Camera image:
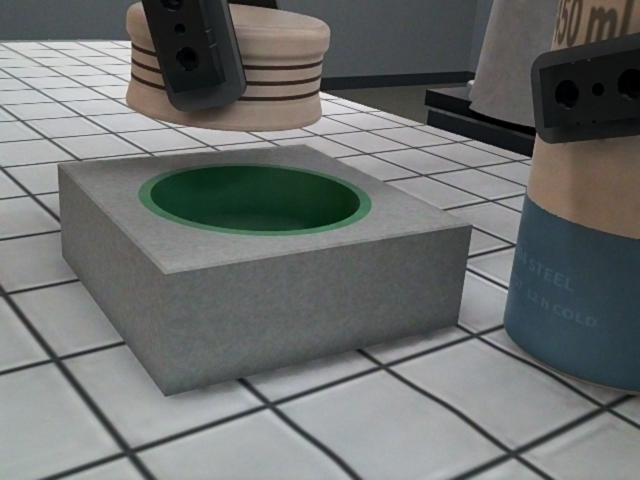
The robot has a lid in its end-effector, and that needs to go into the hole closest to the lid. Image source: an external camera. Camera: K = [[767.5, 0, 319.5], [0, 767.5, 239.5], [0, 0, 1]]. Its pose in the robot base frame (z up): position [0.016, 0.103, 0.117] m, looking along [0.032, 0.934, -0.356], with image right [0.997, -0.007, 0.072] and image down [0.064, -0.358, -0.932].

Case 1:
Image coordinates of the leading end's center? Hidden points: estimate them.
(225, 107)
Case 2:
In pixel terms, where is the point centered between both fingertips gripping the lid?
(239, 81)
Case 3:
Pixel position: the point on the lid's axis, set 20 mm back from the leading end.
(228, 46)
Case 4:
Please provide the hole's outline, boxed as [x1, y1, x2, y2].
[151, 165, 359, 230]
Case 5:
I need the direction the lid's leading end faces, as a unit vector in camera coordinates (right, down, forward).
[-0.10, 0.92, 0.37]
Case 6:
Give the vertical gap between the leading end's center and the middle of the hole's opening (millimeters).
23
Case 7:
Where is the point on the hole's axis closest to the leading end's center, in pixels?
(259, 123)
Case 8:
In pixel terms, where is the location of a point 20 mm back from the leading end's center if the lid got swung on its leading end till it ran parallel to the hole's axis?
(227, 46)
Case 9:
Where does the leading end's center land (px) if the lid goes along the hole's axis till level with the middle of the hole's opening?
(223, 173)
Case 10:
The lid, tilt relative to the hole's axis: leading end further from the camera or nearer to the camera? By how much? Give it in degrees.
1° further
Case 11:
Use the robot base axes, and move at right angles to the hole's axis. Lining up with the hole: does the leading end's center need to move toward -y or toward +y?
-y
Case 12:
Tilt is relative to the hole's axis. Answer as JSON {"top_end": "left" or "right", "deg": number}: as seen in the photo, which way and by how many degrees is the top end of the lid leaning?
{"top_end": "right", "deg": 2}
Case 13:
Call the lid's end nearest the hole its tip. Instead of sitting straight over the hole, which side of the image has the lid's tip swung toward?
Left
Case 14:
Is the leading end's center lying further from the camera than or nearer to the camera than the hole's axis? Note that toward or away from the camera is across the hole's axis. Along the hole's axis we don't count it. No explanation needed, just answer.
Further
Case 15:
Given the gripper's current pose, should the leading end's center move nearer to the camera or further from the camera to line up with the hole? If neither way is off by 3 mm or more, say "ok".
Nearer
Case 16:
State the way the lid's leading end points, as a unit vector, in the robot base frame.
[-0.03, 0.02, -1.00]
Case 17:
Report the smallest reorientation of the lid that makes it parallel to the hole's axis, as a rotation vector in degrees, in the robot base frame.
[-1, -2, 0]
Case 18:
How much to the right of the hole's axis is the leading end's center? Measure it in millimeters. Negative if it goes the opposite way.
-11
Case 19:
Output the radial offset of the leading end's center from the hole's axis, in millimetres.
25
